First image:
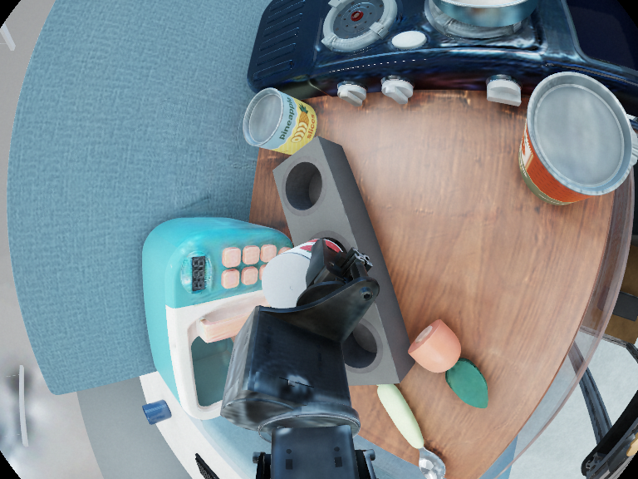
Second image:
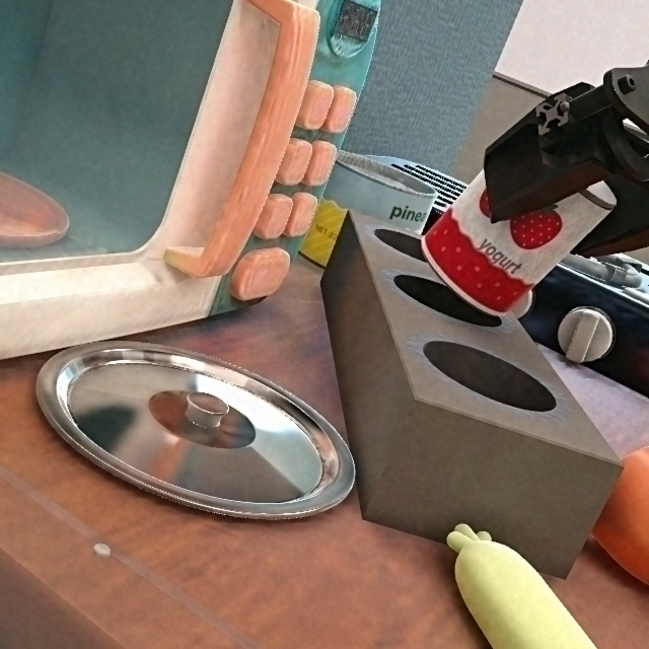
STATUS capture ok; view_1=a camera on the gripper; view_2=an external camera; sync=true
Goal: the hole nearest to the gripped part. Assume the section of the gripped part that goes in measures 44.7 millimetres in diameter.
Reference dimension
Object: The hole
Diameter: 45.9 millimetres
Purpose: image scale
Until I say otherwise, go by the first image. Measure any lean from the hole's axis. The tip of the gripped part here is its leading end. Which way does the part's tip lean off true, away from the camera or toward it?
Away

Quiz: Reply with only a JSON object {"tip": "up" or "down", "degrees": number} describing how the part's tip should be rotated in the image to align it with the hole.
{"tip": "down", "degrees": 10}

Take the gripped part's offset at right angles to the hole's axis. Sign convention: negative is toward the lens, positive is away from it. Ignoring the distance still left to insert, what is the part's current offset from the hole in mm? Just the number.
-2.0

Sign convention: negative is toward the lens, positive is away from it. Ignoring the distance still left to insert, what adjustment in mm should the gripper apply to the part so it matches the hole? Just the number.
2.0

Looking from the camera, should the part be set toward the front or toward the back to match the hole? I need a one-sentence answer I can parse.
It should be set toward the back.
